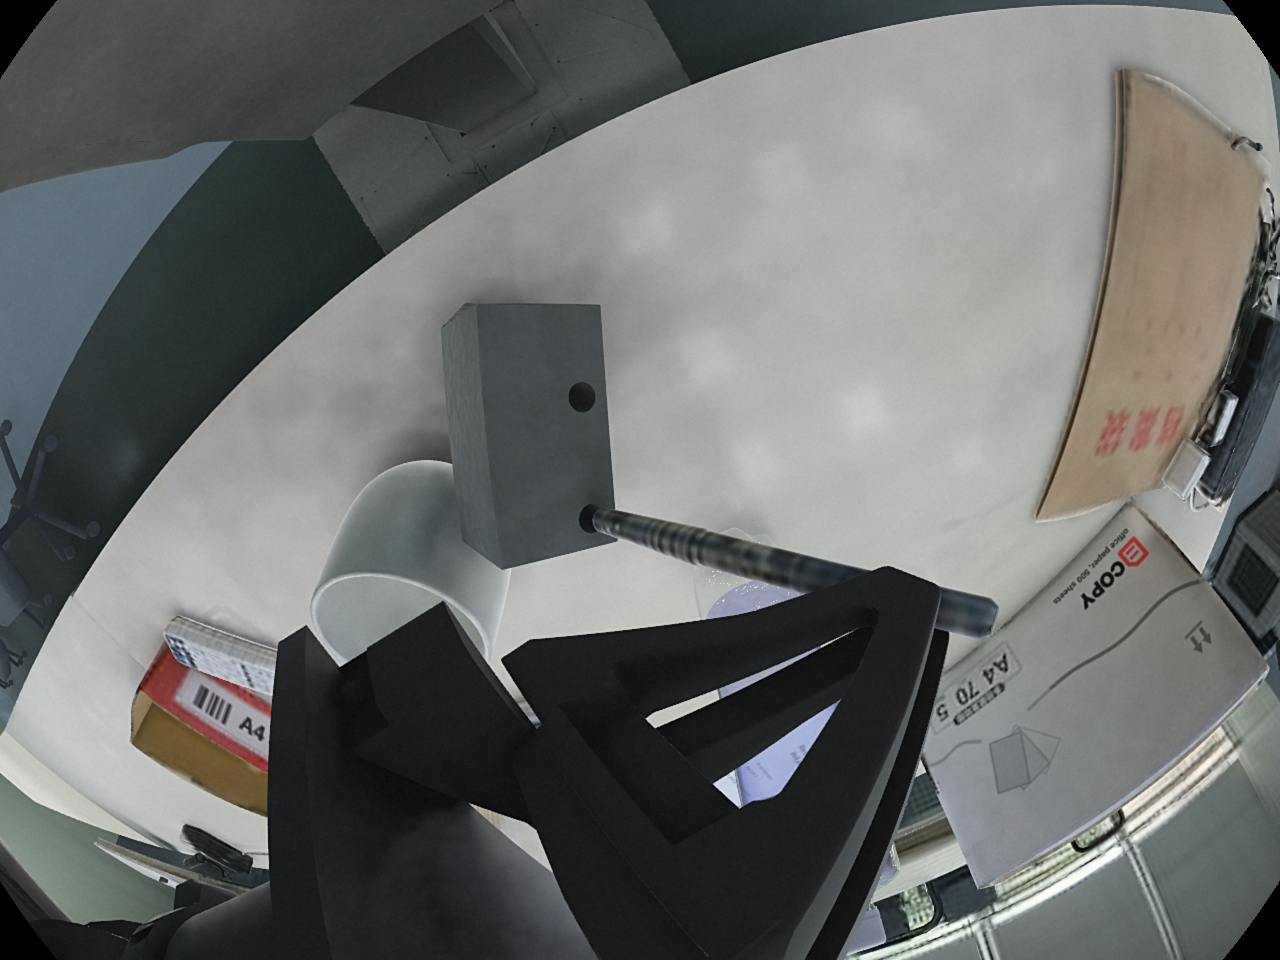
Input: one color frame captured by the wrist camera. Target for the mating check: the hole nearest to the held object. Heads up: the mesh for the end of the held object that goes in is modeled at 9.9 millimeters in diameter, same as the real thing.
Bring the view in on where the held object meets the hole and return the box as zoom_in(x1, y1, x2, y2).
zoom_in(570, 460, 680, 570)
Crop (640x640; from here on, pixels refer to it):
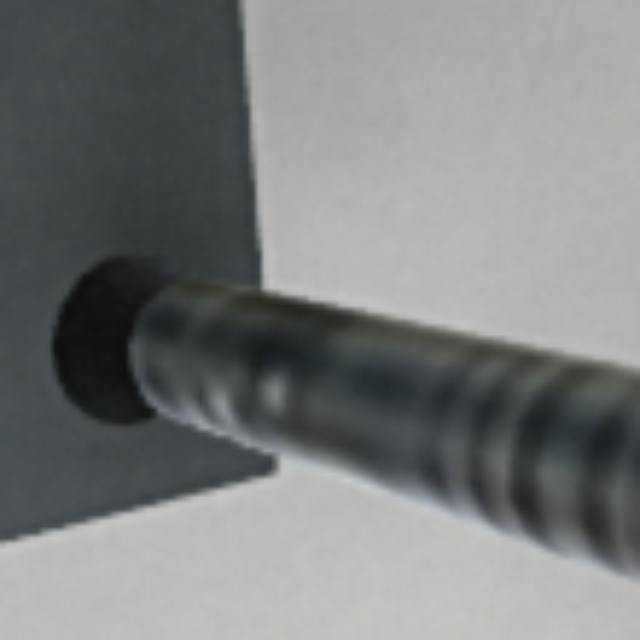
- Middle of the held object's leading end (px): (176, 343)
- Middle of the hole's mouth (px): (128, 339)
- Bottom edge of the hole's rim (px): (102, 424)
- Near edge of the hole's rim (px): (56, 317)
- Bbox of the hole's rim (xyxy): [51, 252, 203, 426]
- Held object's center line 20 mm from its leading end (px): (394, 405)
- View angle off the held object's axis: 38°
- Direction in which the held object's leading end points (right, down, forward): [-0.65, -0.11, 0.75]
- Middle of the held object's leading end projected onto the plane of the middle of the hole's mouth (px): (132, 330)
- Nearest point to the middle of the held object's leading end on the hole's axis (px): (172, 353)
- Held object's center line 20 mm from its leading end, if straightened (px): (368, 402)

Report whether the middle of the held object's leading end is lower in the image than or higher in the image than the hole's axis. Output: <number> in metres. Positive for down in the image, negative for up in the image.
-0.0006

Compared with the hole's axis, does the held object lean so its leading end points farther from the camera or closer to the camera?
Closer
